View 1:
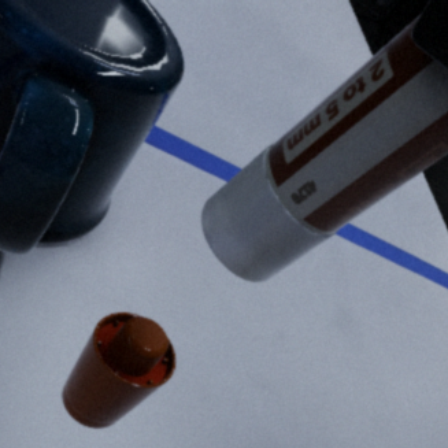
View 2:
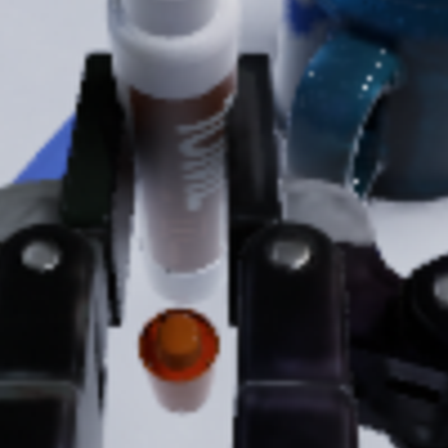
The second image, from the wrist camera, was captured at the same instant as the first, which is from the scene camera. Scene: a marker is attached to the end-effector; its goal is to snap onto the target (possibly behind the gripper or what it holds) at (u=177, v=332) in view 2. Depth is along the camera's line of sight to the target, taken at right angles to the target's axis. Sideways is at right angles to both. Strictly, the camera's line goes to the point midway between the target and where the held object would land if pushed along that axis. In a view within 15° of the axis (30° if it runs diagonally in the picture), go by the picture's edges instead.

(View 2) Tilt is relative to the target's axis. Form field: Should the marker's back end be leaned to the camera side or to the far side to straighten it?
The back end should be leaned 10° to the far side.

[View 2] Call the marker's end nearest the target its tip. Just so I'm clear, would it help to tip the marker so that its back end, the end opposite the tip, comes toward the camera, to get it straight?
No

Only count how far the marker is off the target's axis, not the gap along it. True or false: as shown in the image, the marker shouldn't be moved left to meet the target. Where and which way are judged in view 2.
False

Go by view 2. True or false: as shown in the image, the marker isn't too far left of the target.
True
